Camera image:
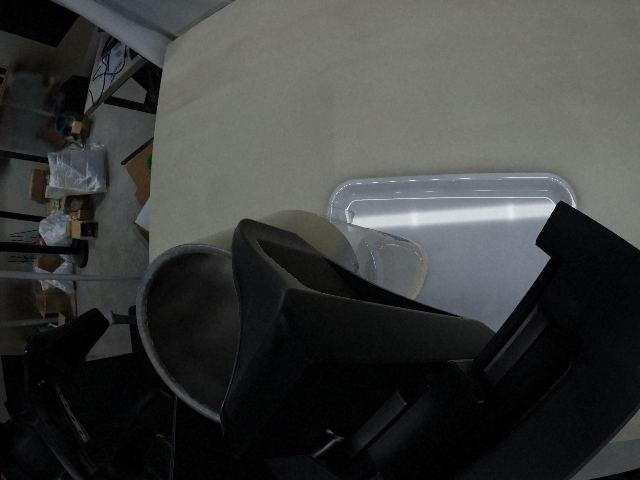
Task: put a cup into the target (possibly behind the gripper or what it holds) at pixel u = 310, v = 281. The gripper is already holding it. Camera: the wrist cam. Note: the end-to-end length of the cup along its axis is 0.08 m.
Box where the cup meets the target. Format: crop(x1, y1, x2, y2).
crop(100, 110, 450, 460)
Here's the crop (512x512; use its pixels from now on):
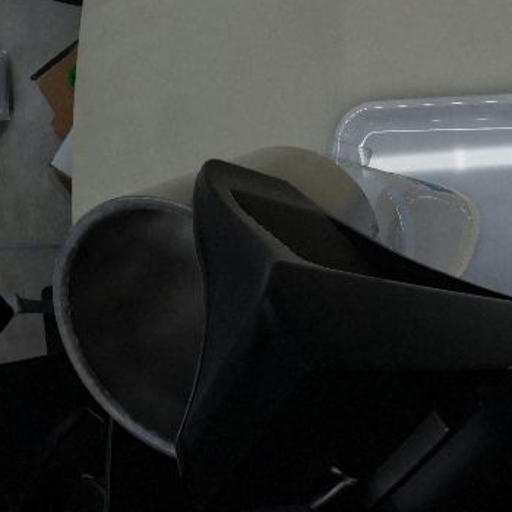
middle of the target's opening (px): [308, 250]
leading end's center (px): [285, 241]
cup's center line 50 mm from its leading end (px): [223, 297]
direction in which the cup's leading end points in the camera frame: [0.27, -0.21, 0.94]
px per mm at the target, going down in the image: 2.5
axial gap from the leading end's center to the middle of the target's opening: 19 mm
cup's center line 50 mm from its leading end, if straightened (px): [184, 251]
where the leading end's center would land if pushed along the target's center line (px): [311, 238]
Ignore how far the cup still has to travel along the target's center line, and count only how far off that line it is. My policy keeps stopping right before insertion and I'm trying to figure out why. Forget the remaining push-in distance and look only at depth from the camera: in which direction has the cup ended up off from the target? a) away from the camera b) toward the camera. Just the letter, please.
b
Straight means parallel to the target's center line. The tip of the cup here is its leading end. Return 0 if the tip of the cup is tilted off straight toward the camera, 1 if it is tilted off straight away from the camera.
1
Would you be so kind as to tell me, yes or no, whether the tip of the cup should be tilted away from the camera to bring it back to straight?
No
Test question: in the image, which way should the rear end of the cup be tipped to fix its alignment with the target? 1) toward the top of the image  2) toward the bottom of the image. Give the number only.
1
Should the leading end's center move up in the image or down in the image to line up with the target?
down
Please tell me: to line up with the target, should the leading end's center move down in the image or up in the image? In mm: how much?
down, 5 mm
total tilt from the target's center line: 20°
